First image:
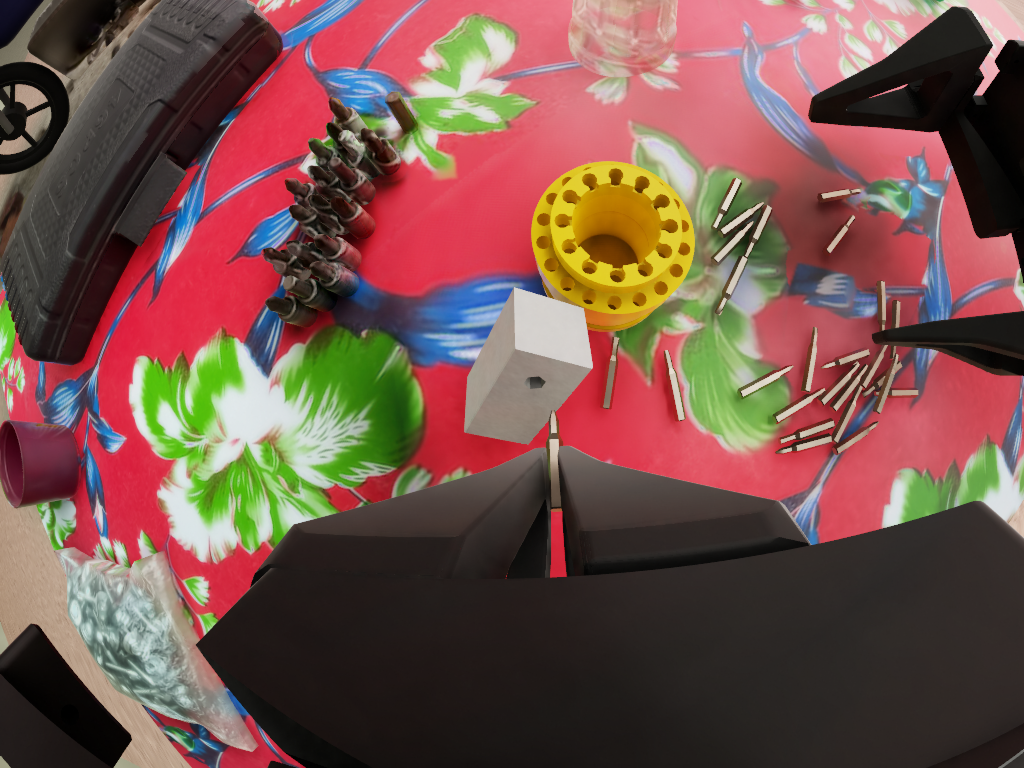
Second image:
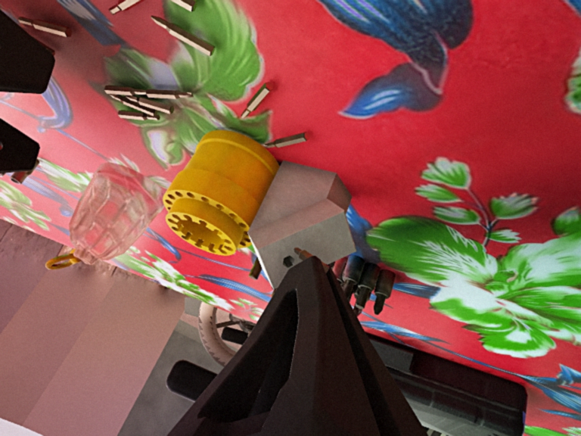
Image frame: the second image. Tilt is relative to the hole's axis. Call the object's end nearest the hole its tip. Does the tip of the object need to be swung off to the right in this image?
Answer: Yes.
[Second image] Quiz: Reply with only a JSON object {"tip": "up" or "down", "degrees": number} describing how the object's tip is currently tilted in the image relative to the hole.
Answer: {"tip": "down", "degrees": 4.4}
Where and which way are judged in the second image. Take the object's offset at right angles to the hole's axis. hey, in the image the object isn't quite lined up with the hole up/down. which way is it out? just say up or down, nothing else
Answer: up
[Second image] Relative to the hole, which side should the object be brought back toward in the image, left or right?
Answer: Left
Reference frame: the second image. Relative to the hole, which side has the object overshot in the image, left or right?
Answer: Right
